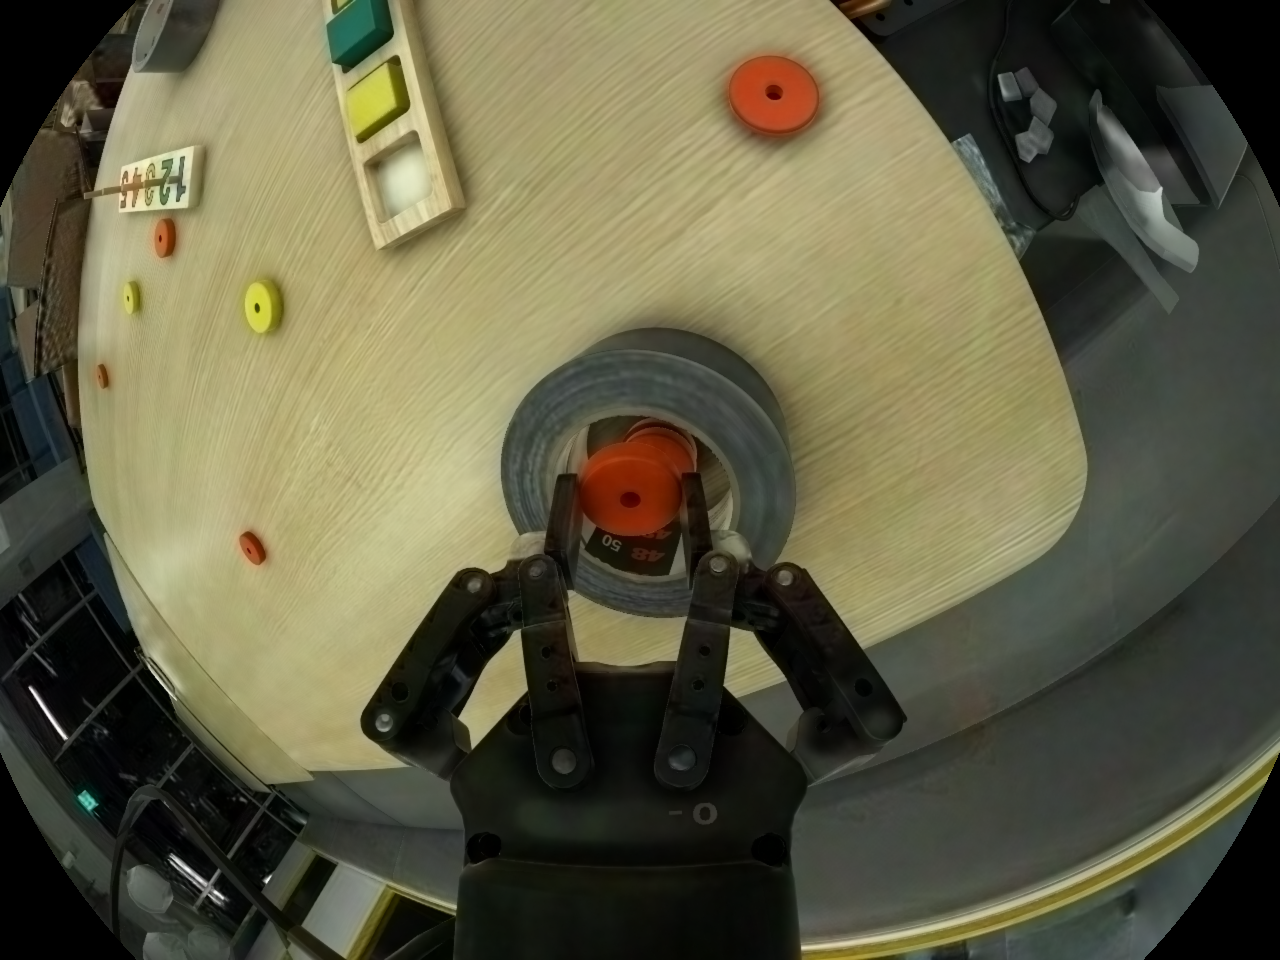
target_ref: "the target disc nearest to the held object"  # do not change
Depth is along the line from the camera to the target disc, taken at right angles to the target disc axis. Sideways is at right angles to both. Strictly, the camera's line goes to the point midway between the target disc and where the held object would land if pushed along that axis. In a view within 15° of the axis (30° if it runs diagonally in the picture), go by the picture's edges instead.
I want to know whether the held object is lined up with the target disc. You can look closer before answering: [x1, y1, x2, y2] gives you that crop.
[510, 300, 750, 540]
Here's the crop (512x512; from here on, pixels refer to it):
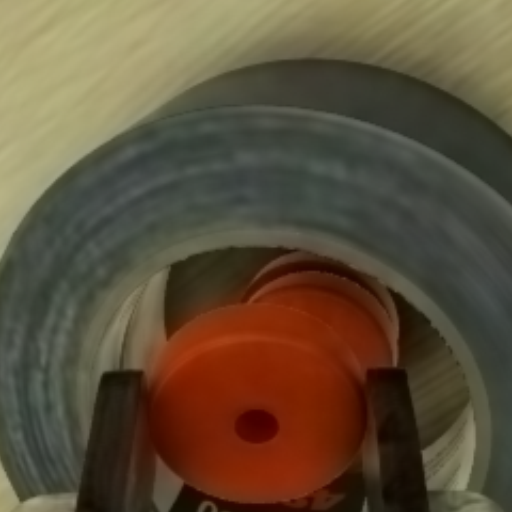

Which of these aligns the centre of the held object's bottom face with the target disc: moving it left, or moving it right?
Right

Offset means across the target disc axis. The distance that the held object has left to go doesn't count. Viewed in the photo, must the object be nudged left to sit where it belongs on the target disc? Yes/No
No

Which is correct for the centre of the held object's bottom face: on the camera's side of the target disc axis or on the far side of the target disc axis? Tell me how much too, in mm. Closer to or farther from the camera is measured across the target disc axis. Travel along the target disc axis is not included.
Camera's side, 13.0 mm

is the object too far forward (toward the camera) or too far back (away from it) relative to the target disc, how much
too far forward, 13.0 mm

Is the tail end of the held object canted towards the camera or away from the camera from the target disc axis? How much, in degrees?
Away, 4°

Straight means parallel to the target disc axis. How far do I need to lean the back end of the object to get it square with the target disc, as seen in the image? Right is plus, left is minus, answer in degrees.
-16°

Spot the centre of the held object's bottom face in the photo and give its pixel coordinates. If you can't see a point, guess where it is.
(257, 389)

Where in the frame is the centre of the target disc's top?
(307, 365)

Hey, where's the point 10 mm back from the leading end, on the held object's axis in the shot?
(256, 426)

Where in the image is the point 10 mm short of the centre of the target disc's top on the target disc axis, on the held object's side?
(298, 386)

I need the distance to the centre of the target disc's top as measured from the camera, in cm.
21.9 cm

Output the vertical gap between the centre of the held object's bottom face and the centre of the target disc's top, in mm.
40.1 mm

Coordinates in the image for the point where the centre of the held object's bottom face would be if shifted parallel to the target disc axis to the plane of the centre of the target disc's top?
(303, 302)

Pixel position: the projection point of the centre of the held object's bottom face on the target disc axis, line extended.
(263, 461)
